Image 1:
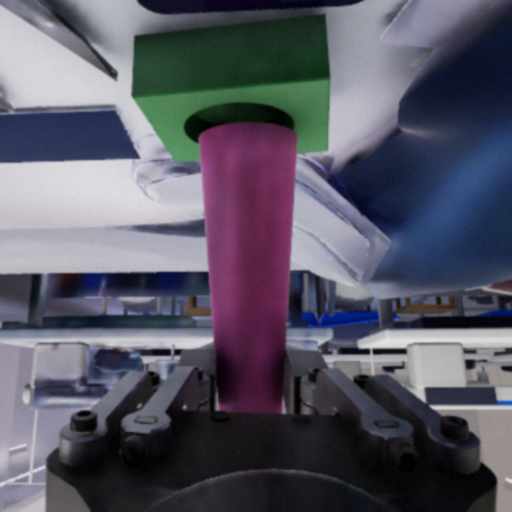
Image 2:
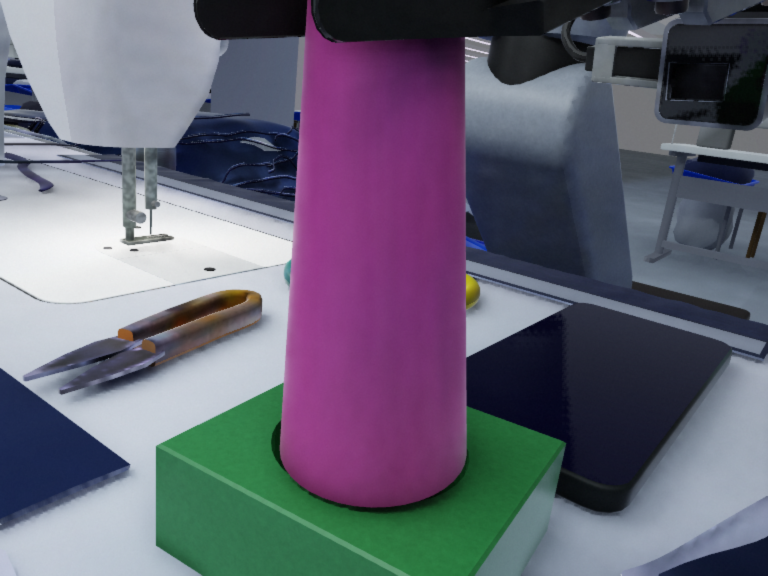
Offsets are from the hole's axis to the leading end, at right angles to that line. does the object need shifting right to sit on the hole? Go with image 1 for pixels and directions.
no
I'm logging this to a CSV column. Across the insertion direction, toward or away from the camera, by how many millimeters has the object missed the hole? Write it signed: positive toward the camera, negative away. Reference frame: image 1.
-4
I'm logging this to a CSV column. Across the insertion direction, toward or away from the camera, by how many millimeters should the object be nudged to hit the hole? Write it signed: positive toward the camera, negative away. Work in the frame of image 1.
4
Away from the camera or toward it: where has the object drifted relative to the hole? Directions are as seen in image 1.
Away from it
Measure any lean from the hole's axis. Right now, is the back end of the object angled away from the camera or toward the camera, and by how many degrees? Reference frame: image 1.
Away from the camera, 6 degrees
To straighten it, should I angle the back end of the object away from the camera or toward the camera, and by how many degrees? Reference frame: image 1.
Toward the camera, 6 degrees
